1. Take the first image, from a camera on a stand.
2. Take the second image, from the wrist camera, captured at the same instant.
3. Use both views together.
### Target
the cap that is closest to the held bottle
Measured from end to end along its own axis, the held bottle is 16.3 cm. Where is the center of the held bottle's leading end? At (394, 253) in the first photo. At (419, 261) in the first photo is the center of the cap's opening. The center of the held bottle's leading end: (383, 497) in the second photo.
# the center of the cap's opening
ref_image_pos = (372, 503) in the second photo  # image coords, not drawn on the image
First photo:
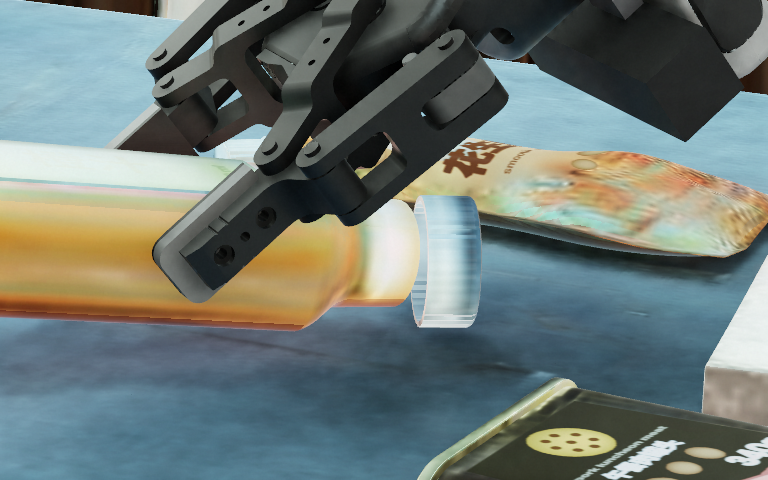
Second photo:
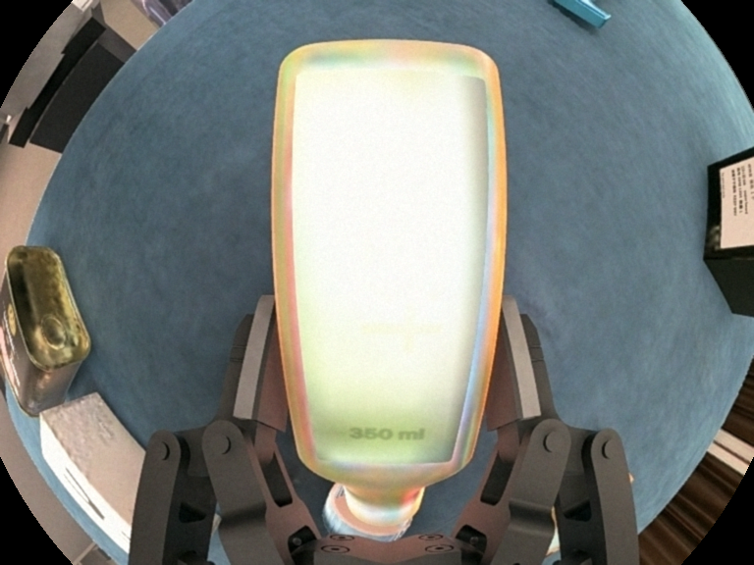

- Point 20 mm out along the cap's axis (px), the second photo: (387, 475)
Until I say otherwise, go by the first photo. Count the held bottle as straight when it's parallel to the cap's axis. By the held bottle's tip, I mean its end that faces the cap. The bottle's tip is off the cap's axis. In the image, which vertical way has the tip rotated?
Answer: Down
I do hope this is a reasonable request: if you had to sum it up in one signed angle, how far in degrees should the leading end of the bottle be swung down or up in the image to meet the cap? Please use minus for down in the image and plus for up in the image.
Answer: +3°
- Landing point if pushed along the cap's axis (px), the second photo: (378, 506)
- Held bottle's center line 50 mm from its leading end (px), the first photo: (247, 243)
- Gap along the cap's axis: 7 mm
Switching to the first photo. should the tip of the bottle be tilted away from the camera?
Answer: no
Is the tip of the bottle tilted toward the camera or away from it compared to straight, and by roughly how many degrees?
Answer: Away from the camera, 21°
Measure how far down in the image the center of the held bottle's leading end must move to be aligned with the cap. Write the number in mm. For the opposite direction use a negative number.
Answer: 2
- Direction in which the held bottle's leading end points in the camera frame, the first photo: [0.88, 0.06, 0.47]
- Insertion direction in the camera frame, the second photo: [-0.33, 0.94, 0.05]
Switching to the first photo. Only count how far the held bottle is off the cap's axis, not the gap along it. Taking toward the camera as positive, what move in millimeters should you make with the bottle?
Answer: 2 mm
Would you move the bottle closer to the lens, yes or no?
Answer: Yes
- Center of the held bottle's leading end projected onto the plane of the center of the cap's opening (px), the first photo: (418, 253)
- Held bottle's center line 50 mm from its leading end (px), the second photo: (386, 415)
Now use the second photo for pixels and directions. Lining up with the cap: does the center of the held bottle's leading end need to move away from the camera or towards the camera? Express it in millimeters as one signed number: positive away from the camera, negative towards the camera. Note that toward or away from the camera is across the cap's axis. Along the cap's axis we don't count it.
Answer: 1
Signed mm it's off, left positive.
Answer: -3 mm
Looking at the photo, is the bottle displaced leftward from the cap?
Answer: No
